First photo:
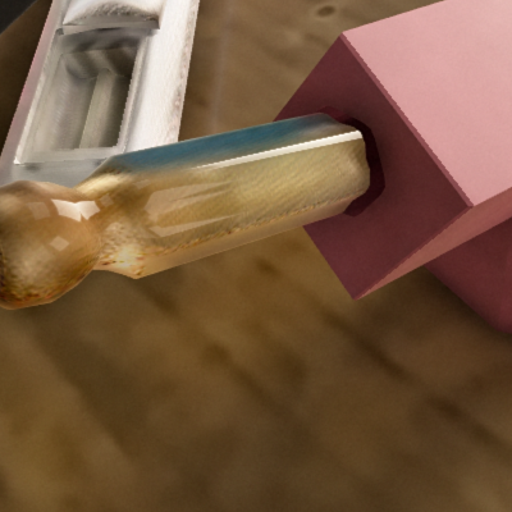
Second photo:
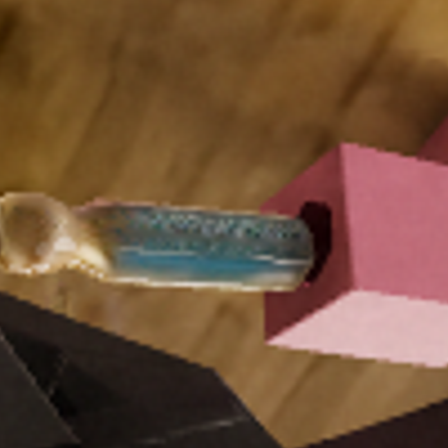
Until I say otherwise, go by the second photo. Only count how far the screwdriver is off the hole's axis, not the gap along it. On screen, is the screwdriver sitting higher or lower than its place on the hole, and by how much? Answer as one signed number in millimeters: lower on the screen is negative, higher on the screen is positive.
-2.1 mm
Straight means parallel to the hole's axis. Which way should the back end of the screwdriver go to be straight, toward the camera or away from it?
Away from the camera, by 6°.
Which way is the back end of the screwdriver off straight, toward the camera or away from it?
Toward the camera, by 6°.
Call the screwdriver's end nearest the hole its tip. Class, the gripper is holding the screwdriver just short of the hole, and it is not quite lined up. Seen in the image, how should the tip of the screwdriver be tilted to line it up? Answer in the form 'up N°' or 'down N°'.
down 6°
